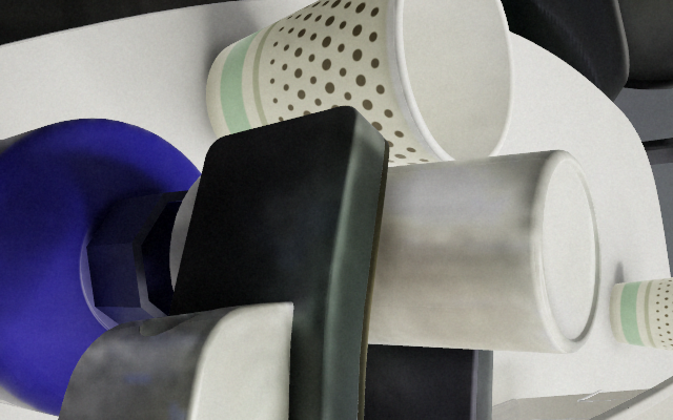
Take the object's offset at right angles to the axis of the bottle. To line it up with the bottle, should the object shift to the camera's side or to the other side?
the camera's side
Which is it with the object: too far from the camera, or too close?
Too far from the camera, 2.0 mm.
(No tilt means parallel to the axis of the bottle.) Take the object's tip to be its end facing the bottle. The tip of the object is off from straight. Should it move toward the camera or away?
away
